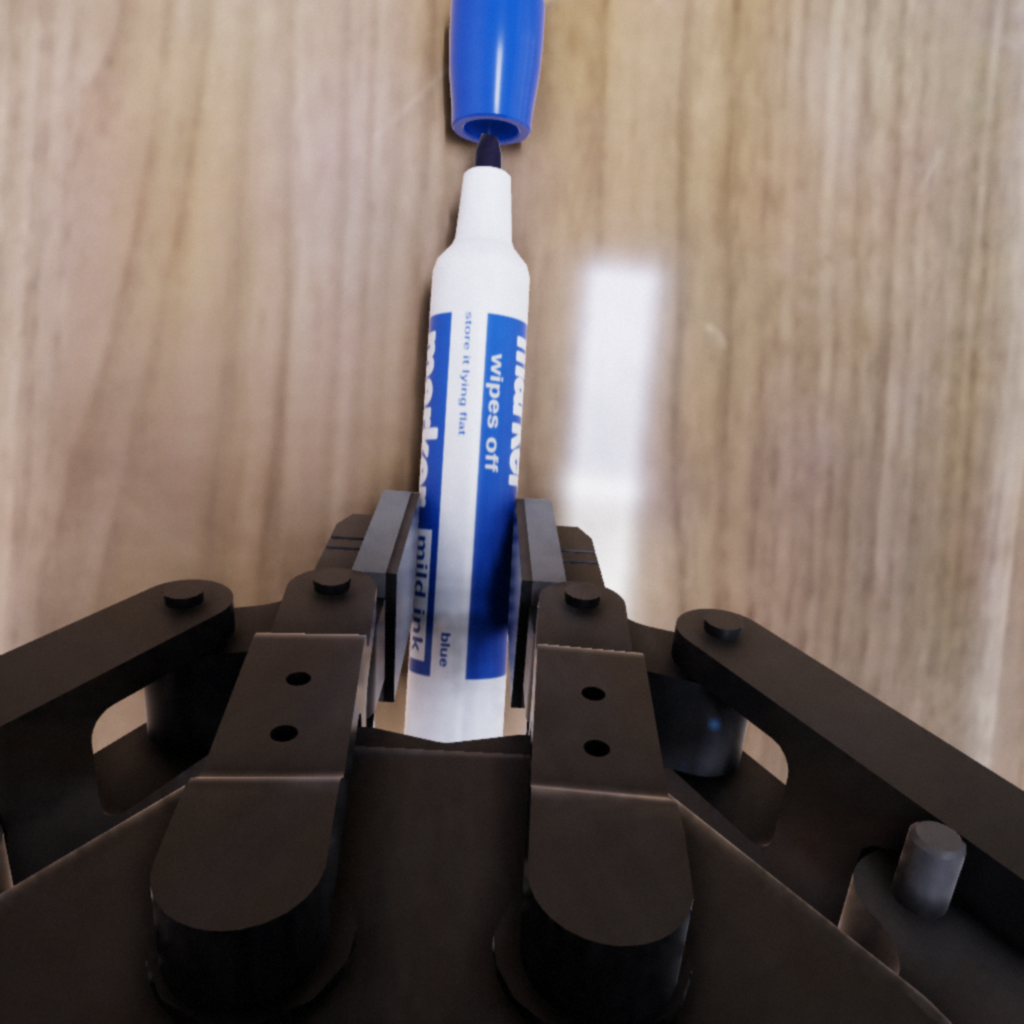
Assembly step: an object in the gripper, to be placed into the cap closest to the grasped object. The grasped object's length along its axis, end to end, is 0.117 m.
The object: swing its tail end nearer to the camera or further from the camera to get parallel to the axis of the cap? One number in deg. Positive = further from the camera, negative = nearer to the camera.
4
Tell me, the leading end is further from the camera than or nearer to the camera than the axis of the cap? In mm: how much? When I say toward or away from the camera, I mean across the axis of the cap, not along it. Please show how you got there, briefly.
Leading end at [487, 130], cap at [491, 130]
Gap along the axis ≈ 2.1 mm
Pushed straight in, it lands at [487, 118]
Its miss has a component of 11.9 px nearer to the camera
Scale that way ≈ 2.06 px/mm
Offset = 11.9 / 2.06 = 5.8 mm
So: 5.8 mm nearer
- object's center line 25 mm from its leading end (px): [479, 263]
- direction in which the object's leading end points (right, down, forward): [0.06, -1.00, 0.01]
